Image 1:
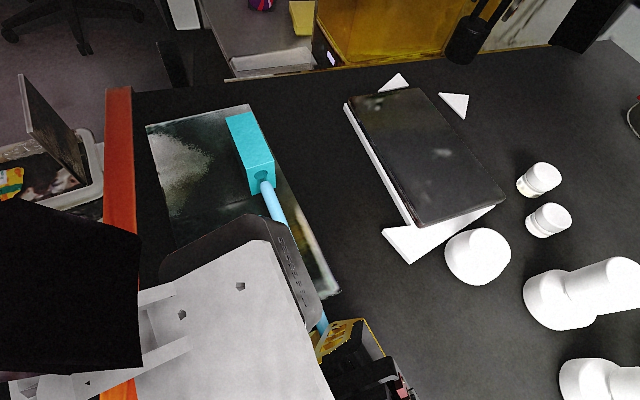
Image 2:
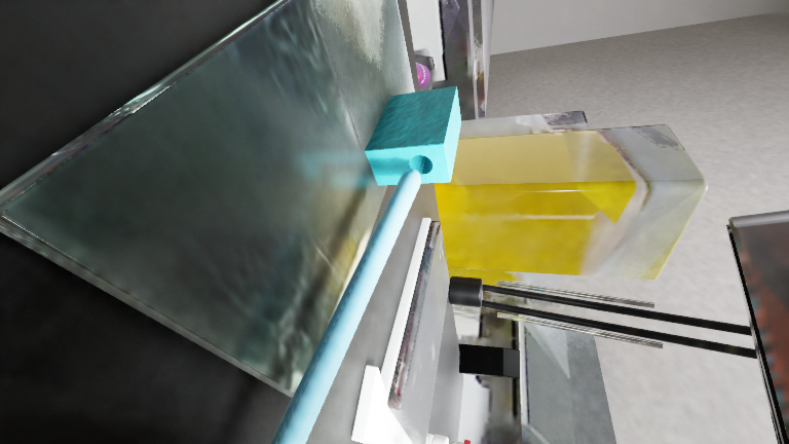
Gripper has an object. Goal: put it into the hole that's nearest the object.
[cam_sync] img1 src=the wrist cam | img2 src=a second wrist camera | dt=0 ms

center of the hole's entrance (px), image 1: [260, 174]
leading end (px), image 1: [264, 183]
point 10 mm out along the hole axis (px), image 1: [265, 185]
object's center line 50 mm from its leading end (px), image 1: [289, 245]
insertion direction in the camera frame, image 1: [-0.41, -0.81, 0.42]
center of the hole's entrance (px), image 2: [421, 165]
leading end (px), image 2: [413, 175]
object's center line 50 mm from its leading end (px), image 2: [369, 269]
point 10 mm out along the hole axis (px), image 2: [416, 179]
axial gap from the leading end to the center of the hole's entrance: 6.6 mm
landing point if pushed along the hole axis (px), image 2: [416, 165]
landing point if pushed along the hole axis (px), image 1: [261, 176]
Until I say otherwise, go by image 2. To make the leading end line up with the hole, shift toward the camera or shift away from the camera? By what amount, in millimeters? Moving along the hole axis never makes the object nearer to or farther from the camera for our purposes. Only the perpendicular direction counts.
toward, 1.0 mm
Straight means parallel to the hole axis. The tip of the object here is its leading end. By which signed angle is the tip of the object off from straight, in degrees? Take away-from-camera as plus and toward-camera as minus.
-3°
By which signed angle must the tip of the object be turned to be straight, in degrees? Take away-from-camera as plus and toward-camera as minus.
+3°
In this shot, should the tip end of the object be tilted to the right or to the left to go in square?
It should be tilted to the left.
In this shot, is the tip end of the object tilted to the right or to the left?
It's tilted to the right.
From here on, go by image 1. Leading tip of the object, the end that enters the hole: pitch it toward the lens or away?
Away
